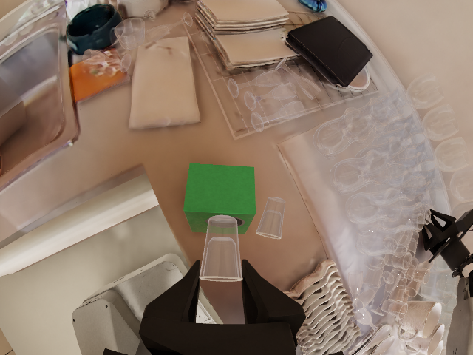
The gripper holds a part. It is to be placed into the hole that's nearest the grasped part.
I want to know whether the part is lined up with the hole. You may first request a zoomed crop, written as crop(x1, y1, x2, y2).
crop(160, 190, 290, 320)
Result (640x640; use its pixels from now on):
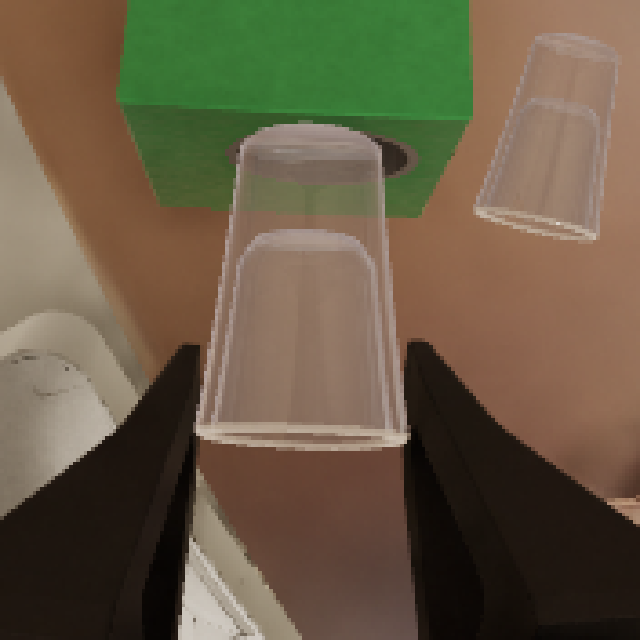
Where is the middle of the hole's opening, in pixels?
x=322, y=158
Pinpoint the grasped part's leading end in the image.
x=311, y=147
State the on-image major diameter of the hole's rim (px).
171 px
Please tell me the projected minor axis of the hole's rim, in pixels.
51 px
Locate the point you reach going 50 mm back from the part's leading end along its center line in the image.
x=301, y=435
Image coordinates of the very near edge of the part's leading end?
x=311, y=120
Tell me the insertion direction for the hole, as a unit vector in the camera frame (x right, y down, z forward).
[0.01, -0.87, 0.50]
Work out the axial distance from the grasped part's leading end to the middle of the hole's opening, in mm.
1.6 mm
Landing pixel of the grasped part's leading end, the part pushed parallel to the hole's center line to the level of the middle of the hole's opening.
x=311, y=138
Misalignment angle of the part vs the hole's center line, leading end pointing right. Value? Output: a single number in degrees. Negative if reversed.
0.1
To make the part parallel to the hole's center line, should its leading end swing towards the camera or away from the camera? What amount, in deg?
Towards, 2.9°
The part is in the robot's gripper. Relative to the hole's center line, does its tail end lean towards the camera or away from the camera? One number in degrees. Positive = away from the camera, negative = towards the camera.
-2.9
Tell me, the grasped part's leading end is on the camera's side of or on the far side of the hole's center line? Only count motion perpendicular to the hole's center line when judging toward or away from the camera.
Camera's side
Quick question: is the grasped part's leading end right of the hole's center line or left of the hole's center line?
Left
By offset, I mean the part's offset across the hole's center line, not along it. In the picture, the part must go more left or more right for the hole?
More right
